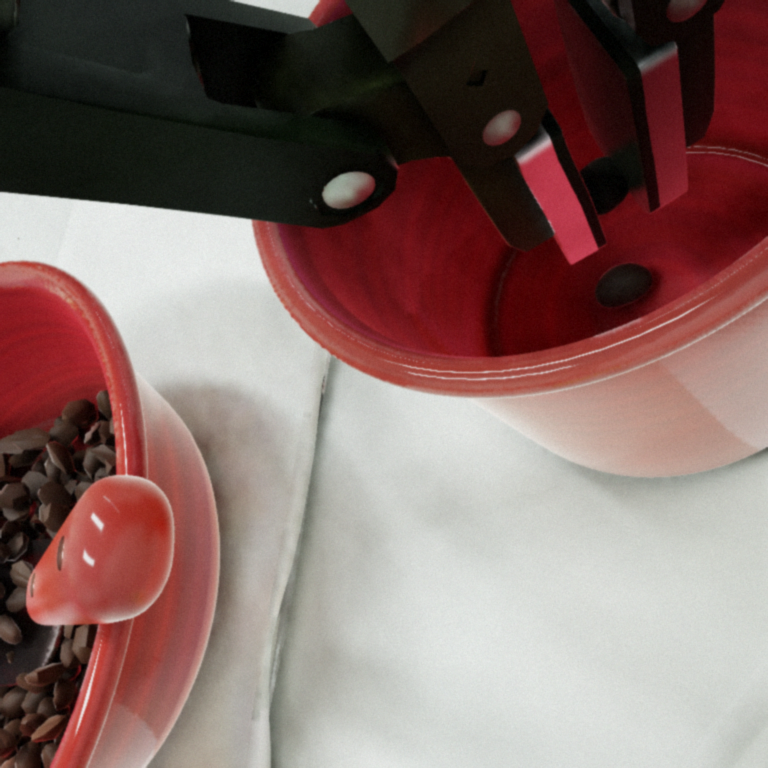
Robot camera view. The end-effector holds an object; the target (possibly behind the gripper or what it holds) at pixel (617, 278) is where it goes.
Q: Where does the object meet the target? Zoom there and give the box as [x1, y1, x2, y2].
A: [548, 100, 768, 320]
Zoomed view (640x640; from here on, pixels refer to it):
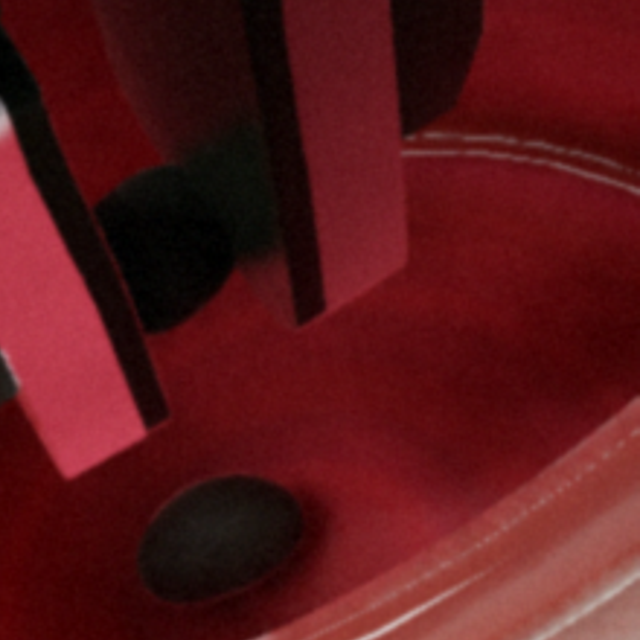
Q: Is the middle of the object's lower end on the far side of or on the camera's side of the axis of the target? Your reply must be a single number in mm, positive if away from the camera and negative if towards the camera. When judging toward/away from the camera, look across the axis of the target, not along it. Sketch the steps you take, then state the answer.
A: Bottom at [157, 267], target at [201, 519]
Gap along the axis ≈ 34.1 mm
Pushed straight on, it lands at [285, 510]
Its miss has a component of 32.8 px towards the camera
Scale that way ≈ 11.95 px/mm
Offset = 32.8 / 11.95 = 2.7 mm
Answer: -2.7
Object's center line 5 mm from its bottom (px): [138, 226]
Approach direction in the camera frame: [0.52, 0.30, 0.80]
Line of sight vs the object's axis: 31 degrees
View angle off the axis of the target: 29 degrees
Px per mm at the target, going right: 14.3
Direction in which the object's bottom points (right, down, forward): [0.47, 0.24, 0.85]
